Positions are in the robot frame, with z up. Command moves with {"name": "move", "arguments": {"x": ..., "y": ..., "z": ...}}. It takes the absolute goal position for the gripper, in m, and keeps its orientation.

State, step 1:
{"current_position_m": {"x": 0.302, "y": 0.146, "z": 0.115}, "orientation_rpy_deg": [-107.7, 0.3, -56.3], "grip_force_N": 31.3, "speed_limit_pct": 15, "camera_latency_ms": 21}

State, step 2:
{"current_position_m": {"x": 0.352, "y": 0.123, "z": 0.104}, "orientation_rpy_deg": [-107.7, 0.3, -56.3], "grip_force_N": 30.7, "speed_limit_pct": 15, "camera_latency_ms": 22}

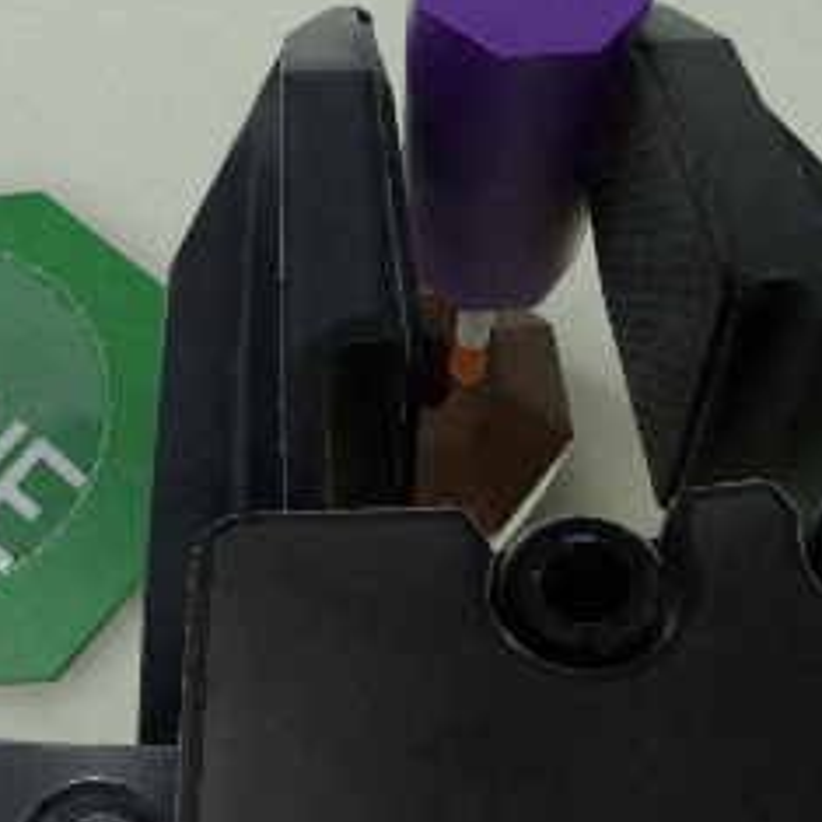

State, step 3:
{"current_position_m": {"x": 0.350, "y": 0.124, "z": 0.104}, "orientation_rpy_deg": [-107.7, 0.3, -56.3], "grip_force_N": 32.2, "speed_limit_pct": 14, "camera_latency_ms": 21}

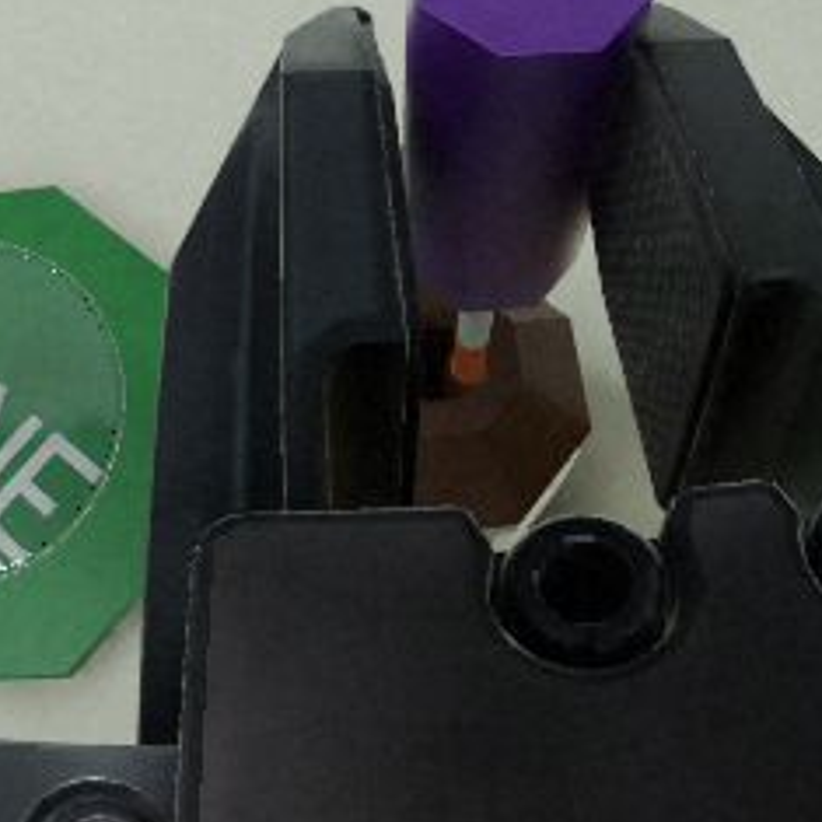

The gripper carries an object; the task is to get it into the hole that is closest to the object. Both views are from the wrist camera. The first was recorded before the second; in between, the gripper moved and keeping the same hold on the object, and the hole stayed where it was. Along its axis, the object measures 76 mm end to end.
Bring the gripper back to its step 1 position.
{"name": "move", "arguments": {"x": 0.302, "y": 0.146, "z": 0.115}}
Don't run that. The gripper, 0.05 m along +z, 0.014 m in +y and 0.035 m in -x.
{"name": "move", "arguments": {"x": 0.315, "y": 0.138, "z": 0.154}}
